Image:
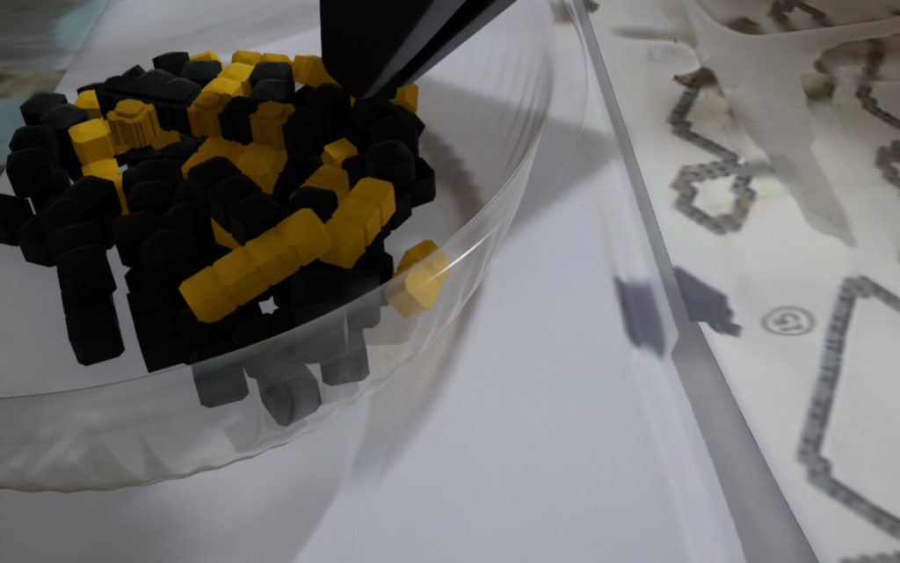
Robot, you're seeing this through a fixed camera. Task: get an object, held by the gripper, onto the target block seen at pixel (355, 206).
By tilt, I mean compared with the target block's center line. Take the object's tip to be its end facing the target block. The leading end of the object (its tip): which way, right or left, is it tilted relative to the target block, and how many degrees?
Left, 11°

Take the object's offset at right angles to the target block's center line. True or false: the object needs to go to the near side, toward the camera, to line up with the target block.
True

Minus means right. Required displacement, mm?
5.1 mm

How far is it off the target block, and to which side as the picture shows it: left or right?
5.1 mm to the right

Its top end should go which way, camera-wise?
Toward the camera.

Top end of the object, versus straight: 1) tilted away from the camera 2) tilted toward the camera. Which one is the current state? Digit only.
1

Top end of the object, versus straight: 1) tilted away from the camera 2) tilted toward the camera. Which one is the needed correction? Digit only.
2
